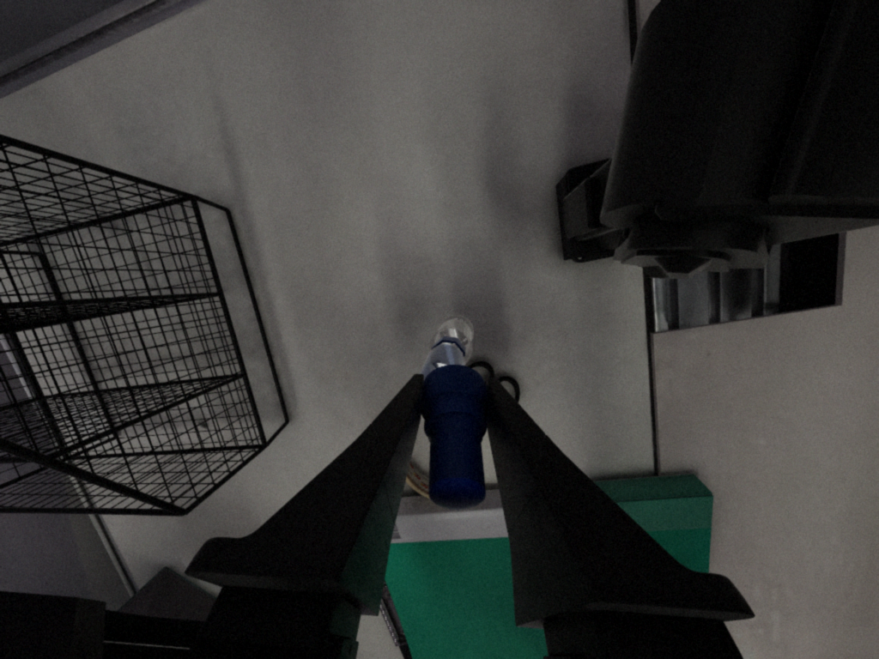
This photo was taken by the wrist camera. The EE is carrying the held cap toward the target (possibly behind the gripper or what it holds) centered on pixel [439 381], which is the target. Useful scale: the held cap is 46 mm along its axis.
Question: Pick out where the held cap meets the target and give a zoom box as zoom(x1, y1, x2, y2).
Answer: zoom(360, 340, 590, 570)
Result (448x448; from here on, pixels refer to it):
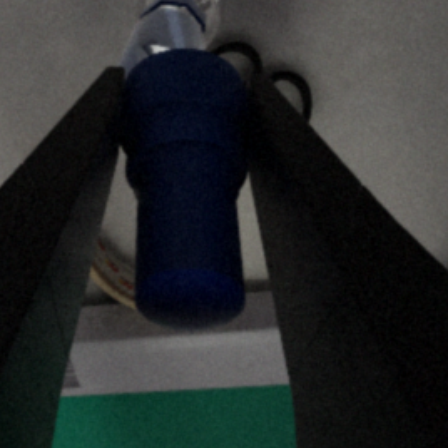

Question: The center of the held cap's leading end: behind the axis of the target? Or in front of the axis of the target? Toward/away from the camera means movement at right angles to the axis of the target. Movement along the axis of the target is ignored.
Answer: in front

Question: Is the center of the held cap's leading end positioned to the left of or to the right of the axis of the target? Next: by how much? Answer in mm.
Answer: 7.2 mm right

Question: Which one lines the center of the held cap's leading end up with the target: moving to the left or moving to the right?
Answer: left

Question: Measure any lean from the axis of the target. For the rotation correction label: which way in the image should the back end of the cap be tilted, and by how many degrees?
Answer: Left, 10°

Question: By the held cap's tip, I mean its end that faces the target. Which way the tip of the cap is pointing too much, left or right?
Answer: It points too much to the left.

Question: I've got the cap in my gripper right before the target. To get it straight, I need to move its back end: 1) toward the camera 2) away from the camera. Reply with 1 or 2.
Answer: 1

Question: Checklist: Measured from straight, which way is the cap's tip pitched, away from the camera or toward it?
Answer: The tip is pitched 21° toward the camera.
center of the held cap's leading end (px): (183, 92)
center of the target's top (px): (155, 81)
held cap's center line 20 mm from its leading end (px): (185, 168)
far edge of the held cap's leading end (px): (168, 131)
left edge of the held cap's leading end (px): (123, 84)
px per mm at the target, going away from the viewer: 3.8
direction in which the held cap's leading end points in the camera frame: [0.03, -0.56, 0.83]
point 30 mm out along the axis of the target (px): (134, 145)
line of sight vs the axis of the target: 24°
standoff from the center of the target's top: 7.4 mm
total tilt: 23°
